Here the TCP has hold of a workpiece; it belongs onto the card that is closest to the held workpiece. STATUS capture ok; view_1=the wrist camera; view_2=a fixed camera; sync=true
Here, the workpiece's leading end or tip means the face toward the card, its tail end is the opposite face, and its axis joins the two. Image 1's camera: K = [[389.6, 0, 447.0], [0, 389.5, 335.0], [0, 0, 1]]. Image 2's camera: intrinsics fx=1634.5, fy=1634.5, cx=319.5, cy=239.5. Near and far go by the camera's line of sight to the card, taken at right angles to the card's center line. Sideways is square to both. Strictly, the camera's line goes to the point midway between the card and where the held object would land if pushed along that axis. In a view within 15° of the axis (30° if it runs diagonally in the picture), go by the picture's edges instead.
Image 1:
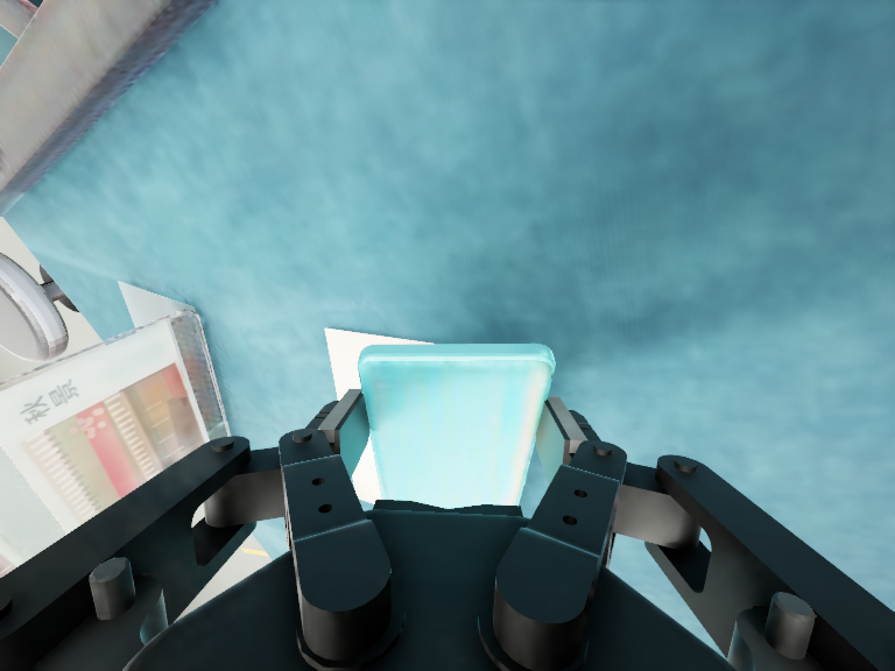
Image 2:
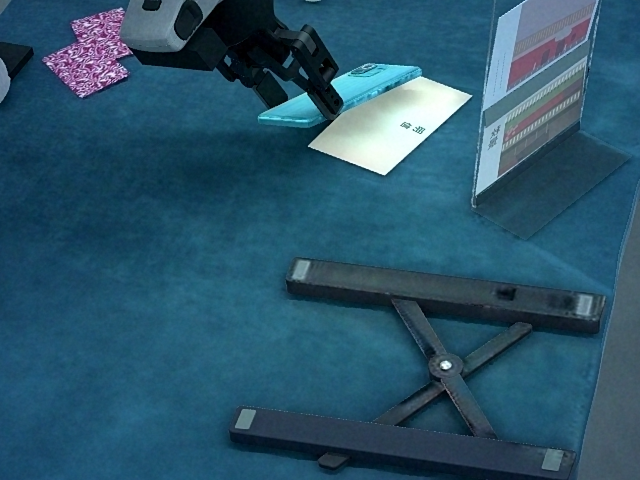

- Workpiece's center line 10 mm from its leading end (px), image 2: [339, 88]
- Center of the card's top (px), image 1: [408, 442]
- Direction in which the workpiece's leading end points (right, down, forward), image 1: [0.04, -0.68, 0.73]
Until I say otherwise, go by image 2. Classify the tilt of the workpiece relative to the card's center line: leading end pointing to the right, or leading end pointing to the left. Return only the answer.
Right
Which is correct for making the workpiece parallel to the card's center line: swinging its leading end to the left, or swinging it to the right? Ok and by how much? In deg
5 degrees left
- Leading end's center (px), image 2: [341, 98]
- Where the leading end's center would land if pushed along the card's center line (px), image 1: [465, 423]
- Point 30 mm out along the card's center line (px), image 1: [384, 482]
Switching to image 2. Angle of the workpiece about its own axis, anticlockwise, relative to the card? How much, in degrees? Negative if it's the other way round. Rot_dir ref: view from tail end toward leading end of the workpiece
-4
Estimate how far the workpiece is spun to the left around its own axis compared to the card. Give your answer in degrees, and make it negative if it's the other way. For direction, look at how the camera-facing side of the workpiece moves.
4
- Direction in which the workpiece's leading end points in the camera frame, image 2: [0.18, 0.92, 0.35]
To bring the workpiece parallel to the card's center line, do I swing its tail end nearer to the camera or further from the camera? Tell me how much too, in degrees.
21 degrees nearer
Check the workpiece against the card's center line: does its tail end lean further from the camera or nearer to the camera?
Further
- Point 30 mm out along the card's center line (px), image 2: [387, 93]
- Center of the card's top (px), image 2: [389, 119]
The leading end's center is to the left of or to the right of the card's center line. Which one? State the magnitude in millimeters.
43 mm left
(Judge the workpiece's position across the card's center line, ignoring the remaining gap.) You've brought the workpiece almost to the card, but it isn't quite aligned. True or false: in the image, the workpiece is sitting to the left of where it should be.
True
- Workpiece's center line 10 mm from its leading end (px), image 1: [447, 482]
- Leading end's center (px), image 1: [447, 462]
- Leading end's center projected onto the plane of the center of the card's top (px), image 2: [343, 121]
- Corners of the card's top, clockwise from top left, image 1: [316, 323], [491, 352], [485, 540], [356, 499]
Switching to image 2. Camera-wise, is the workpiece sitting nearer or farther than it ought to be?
farther
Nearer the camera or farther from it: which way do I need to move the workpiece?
Nearer the camera.
